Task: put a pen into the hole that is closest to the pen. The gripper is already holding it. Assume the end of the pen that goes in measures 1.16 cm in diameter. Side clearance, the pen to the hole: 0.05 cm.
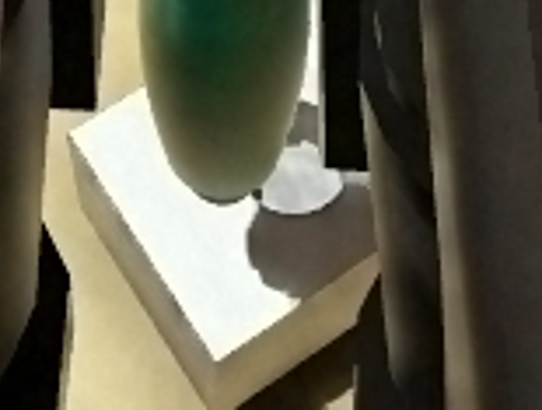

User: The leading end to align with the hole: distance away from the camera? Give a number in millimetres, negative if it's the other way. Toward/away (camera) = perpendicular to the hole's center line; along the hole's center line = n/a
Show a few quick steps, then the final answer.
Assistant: Leading end at (221, 173), hole at (290, 154)
Gap along the axis ≈ 20.1 mm
Pushed straight in, it lands at (220, 232)
Its miss has a component of 85.1 px toward the camera
Scale that way ≈ 9.43 px/mm
Offset = 85.1 / 9.43 = 9.0 mm
Answer: 9.0
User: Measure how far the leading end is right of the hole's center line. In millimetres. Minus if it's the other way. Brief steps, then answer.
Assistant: Leading end at (221, 173), hole at (290, 154)
Gap along the axis ≈ 20.1 mm
Pushed straight in, it lands at (220, 232)
Its miss has a component of 65.4 px left
Scale that way ≈ 9.49 px/mm
Offset = 65.4 / 9.49 = 6.9 mm
Answer: -6.9
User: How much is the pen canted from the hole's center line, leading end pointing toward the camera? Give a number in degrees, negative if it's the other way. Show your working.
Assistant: If it were straight, the pen would be seen about 17° from end-on
It's seen about 18° from end-on
Its upper end leans 18 - 17 = 1° away from the camera, so its leading end points toward the camera
Answer: 1
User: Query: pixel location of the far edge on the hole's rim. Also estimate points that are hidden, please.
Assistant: (293, 97)
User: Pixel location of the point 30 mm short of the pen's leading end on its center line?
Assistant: (222, 55)
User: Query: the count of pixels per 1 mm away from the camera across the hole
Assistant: 9.2
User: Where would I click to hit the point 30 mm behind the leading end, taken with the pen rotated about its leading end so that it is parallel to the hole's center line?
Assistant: (222, 62)
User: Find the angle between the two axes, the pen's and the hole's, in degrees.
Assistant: 1°
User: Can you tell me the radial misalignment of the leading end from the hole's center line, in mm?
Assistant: 11.4 mm
